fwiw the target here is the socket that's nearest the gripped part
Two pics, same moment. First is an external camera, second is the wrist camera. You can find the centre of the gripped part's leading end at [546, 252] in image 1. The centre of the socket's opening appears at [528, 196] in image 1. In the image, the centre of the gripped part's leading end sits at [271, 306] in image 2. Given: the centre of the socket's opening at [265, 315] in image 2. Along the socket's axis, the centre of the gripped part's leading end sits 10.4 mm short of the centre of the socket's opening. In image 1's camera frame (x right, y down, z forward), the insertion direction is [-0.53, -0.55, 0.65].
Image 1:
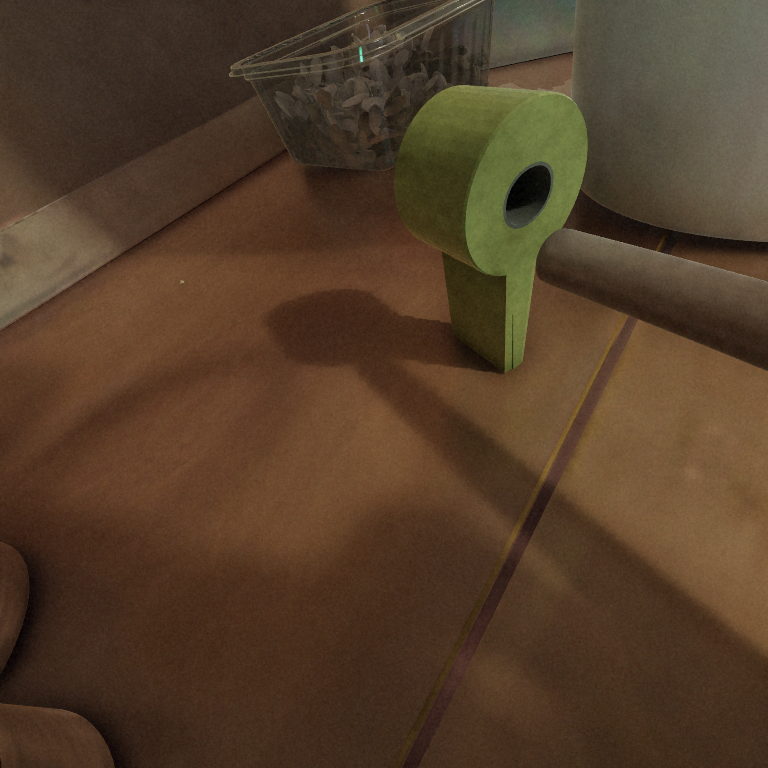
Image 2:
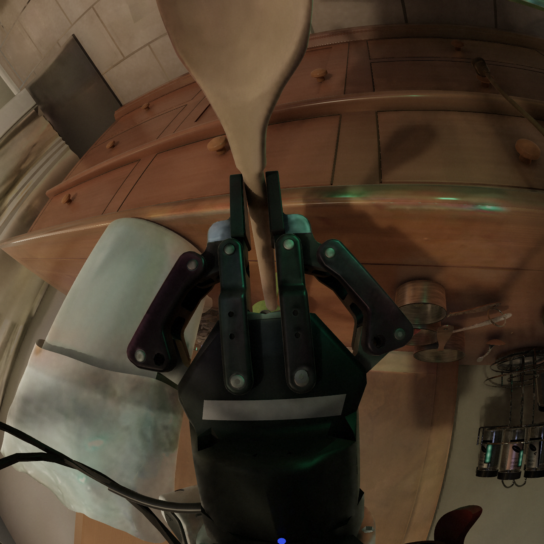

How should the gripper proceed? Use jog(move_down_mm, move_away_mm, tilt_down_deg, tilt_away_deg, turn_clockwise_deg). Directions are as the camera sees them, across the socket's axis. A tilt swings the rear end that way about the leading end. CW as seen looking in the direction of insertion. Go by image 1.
jog(-9.3, -0.6, 3, -2, 0)
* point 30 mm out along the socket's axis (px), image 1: [662, 236]
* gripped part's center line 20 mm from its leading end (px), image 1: [639, 282]
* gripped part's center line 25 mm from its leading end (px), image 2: [270, 297]
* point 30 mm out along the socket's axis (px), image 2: [265, 305]
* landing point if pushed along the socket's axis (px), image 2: [271, 310]
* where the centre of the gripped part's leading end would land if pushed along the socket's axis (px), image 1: [511, 238]
